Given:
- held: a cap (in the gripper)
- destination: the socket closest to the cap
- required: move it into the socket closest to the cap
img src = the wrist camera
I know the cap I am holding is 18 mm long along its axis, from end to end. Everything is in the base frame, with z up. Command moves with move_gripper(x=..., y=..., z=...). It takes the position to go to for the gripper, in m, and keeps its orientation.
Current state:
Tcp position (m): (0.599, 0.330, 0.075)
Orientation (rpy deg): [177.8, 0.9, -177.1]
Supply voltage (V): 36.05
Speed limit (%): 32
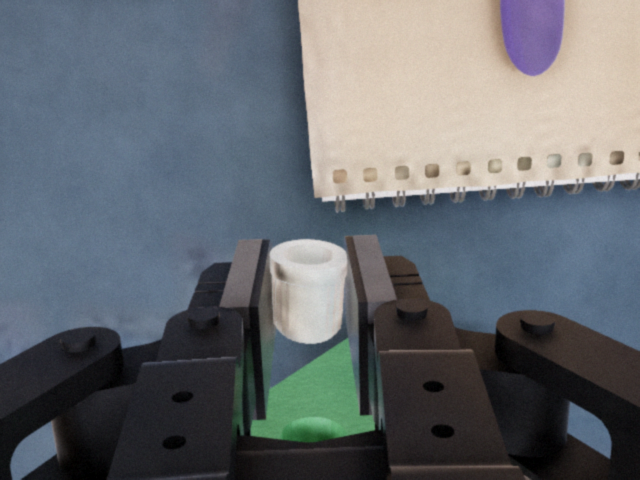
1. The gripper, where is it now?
(0.599, 0.330, 0.075)

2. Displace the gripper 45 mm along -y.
move_gripper(x=0.599, y=0.285, z=0.075)
